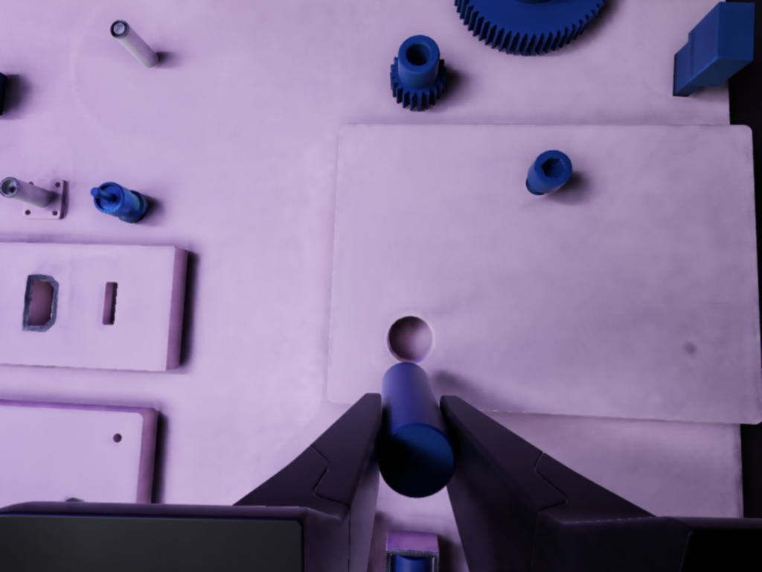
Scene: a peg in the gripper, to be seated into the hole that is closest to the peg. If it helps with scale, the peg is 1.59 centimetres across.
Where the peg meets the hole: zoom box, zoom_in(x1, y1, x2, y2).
zoom_in(340, 270, 540, 470)
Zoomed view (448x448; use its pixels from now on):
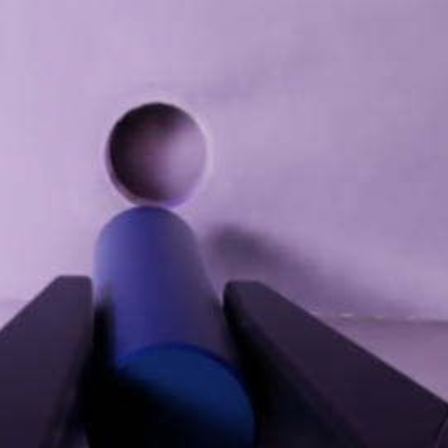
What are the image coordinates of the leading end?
[146, 258]
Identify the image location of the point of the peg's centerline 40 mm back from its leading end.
[165, 382]
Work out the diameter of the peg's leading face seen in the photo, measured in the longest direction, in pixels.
109 px
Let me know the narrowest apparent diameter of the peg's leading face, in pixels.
106 px
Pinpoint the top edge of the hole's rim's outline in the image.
[158, 102]
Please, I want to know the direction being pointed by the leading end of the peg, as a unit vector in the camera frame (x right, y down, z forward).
[0.01, -0.07, 1.00]
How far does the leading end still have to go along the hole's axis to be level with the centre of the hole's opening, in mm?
Unclear when looking along the axis: about 3 to 19 mm. A side view would settle it.
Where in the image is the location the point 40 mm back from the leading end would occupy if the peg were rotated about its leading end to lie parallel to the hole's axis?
[145, 323]
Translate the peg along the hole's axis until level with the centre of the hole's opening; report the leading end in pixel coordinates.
[147, 244]
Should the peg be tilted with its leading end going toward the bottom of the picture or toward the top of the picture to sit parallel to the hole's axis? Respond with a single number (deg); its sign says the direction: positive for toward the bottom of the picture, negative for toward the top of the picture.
9
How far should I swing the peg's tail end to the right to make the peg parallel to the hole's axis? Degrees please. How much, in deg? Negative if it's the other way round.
-3
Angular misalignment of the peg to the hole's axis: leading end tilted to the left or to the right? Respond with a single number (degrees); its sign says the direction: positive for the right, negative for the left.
-3
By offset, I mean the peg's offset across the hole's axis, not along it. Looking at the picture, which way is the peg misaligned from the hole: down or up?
Down
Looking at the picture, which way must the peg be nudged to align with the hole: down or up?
Up
